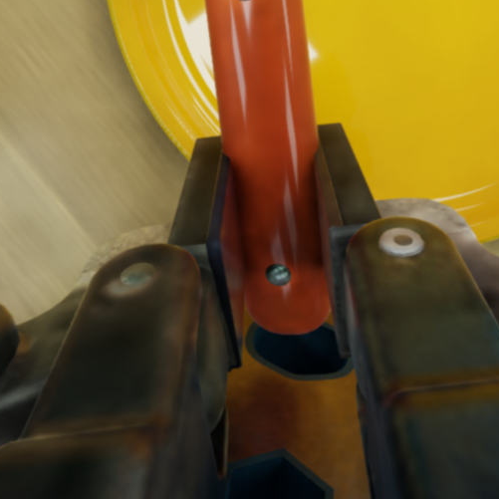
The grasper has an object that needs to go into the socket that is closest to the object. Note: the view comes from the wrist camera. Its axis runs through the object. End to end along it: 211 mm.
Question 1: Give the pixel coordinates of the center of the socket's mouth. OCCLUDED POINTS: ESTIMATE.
(301, 344)

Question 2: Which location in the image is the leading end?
(292, 326)

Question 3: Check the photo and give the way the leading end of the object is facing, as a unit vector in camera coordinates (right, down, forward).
[0.10, 0.94, 0.32]

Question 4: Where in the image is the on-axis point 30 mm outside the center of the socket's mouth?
(321, 215)

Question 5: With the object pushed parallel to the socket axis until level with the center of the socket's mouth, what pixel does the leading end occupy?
(288, 352)

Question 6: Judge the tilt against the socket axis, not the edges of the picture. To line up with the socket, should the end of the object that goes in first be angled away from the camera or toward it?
toward

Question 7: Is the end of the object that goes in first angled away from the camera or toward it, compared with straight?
away

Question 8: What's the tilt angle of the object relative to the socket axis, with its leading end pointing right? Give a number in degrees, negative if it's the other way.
13

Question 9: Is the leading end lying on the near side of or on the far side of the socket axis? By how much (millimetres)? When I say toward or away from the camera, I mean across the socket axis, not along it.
near side, 3 mm

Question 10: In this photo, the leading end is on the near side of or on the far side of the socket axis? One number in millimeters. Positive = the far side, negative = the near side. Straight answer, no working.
-3
